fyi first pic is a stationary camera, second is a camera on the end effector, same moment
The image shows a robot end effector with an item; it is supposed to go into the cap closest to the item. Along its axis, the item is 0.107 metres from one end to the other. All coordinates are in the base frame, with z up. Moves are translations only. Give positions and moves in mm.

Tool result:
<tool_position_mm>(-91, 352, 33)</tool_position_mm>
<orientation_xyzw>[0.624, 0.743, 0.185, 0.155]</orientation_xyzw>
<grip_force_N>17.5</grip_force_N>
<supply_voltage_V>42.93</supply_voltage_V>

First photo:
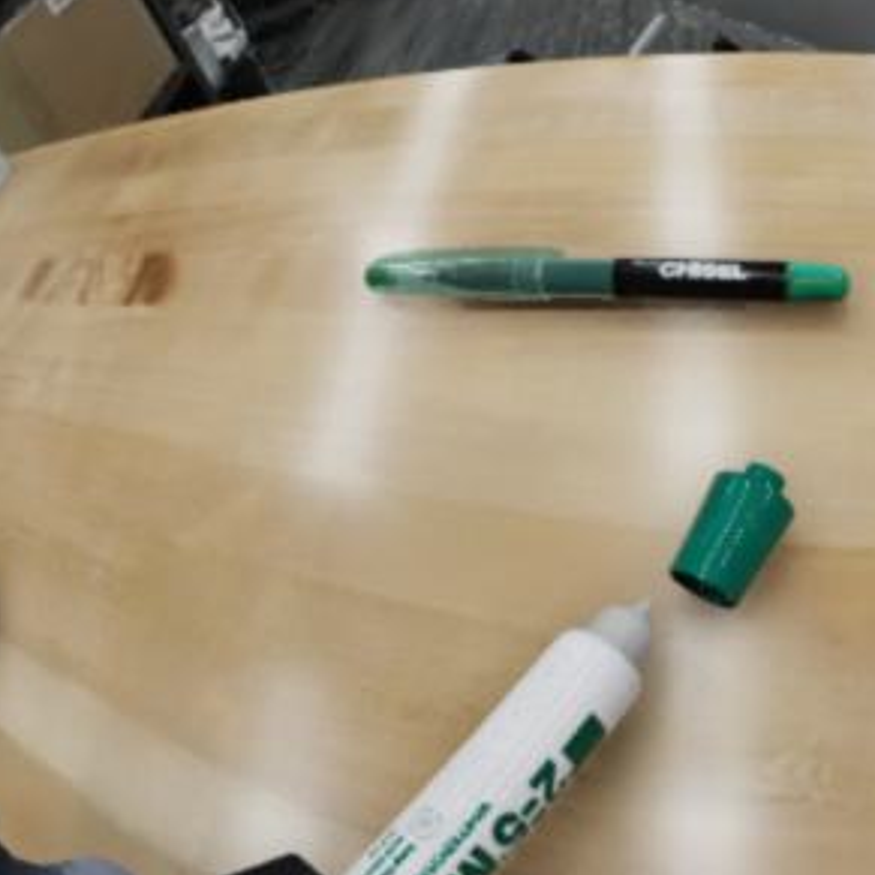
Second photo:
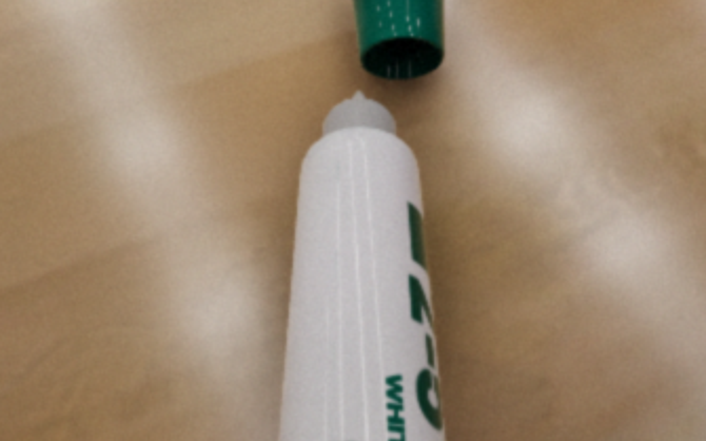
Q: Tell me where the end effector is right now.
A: (-91, 352, 33)
